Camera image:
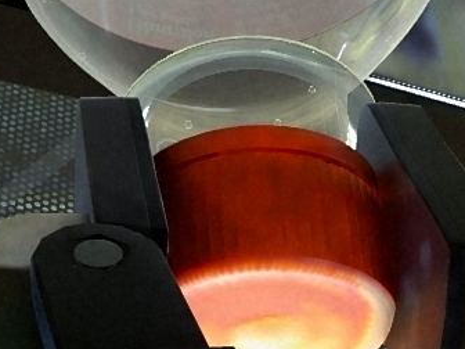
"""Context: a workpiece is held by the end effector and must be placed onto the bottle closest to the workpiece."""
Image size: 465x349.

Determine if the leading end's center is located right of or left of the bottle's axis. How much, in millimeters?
0.0 mm

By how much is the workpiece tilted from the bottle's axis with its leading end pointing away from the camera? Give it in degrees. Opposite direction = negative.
-11

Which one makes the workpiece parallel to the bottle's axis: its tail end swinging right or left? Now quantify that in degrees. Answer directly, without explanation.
0°

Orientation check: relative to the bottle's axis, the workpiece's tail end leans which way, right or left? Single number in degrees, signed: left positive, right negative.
0

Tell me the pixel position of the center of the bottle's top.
(246, 147)

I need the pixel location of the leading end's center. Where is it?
(251, 199)

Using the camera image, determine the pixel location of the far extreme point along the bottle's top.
(254, 239)

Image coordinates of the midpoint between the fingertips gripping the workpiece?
(239, 171)

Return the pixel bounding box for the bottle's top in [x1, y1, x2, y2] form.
[111, 44, 382, 239]

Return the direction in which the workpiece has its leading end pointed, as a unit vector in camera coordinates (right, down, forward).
[0.02, -0.73, 0.68]

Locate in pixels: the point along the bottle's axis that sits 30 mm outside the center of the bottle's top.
(264, 348)

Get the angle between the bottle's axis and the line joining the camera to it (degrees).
44°

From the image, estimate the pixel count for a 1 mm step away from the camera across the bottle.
5.9

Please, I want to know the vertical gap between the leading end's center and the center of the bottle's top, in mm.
8.9 mm

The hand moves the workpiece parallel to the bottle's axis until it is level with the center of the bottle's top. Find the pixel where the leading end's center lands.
(246, 145)

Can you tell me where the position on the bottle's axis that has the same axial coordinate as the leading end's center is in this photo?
(251, 200)

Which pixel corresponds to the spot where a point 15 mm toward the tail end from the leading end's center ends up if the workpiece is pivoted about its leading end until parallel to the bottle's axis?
(260, 300)

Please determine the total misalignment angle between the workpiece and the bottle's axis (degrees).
11°
